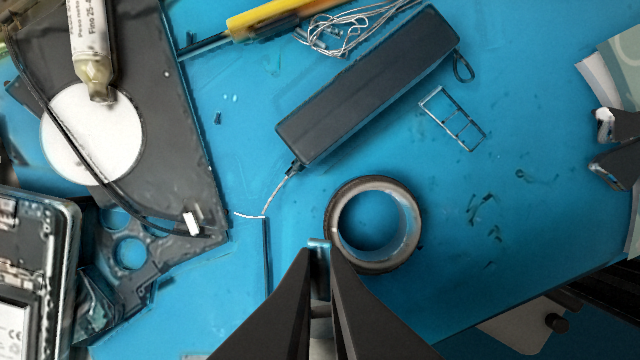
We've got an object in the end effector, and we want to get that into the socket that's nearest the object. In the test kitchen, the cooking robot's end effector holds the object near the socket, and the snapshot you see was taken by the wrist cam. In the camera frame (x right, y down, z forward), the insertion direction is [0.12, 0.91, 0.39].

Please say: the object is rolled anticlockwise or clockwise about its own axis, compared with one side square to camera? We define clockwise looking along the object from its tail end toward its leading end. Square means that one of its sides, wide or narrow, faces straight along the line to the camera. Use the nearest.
Clockwise

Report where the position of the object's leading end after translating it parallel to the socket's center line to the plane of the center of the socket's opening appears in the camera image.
(322, 307)

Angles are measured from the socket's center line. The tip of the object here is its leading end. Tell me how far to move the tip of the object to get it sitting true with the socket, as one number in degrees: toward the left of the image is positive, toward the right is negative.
-5.1°

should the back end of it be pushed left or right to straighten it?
left

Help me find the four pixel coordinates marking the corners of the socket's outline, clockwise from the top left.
(309, 307), (335, 304), (337, 316), (309, 319)

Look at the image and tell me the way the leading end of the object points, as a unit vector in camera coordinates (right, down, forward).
[0.02, 0.90, 0.45]

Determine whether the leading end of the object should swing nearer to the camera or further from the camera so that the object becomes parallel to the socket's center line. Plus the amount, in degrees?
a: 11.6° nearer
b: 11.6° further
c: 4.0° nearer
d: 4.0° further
c

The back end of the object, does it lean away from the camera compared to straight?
No

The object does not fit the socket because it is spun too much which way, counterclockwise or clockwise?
clockwise

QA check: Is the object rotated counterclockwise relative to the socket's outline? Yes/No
No

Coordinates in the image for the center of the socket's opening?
(322, 311)

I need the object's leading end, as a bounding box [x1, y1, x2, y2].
[308, 292, 332, 303]

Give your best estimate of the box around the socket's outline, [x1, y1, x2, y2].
[309, 304, 337, 319]

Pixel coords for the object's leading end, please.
(320, 297)

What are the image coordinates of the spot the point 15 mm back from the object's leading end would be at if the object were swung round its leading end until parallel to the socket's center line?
(316, 268)

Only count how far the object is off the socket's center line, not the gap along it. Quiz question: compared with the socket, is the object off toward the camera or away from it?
Away from it

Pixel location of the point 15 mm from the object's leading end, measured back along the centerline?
(320, 270)

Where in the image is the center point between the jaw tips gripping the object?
(319, 259)

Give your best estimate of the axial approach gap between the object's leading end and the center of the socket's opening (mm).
5.5

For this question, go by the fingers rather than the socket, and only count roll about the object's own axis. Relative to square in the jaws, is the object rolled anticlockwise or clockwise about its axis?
Clockwise
